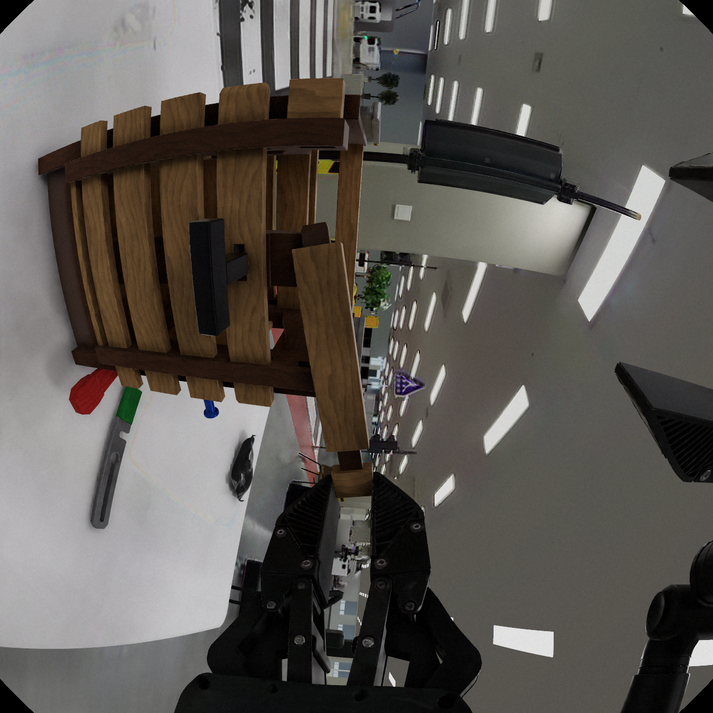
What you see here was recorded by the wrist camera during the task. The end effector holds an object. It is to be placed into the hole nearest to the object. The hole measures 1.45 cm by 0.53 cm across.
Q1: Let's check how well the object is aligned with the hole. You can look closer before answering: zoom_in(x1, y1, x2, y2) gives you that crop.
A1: zoom_in(210, 50, 460, 300)
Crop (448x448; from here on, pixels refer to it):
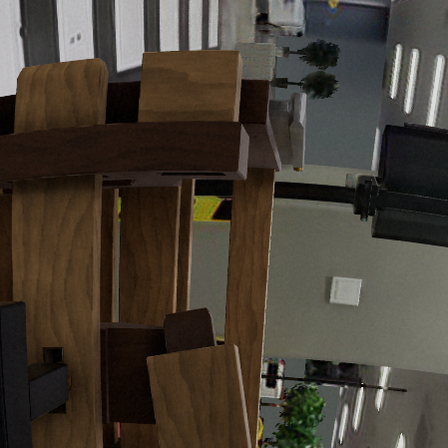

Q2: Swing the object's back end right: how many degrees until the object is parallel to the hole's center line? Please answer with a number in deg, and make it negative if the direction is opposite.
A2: -9

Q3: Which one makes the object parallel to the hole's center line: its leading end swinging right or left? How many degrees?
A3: right, 9 degrees

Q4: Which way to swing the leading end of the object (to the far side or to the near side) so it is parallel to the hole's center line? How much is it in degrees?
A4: near side, 15 degrees

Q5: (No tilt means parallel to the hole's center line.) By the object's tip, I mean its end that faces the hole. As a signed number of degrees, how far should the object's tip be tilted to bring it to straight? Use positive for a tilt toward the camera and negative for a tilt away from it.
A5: +15°

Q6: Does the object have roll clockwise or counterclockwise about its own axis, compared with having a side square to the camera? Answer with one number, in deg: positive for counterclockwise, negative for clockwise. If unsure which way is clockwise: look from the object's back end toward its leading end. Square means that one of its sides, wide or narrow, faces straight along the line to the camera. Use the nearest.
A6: 9

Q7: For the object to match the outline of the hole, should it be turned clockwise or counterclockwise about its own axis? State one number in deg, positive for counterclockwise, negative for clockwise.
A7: 1

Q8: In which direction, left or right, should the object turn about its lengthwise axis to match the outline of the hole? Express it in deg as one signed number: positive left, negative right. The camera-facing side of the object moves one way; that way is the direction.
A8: 1

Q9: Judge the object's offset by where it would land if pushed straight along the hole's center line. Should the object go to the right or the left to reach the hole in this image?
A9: The left

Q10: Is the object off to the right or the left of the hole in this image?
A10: The right

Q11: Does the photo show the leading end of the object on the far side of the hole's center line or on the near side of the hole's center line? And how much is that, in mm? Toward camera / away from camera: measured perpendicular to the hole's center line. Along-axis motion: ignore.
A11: Can't tell exactly from this view: somewhere between 1 mm to the near side and 10 mm to the far side. A closer look or another angle would help.

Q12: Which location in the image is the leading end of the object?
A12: [187, 311]

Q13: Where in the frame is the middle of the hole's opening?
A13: [190, 173]

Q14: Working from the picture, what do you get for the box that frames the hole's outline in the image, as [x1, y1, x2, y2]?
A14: [157, 172, 223, 175]

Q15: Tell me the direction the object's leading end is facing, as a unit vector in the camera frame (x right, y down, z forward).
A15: [-0.13, -0.95, -0.27]

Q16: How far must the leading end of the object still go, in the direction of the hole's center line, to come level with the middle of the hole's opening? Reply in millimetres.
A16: 35 mm

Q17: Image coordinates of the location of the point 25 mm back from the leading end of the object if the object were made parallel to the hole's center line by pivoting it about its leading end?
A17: [184, 405]

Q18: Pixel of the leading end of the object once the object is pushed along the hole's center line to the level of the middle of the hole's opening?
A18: [193, 175]
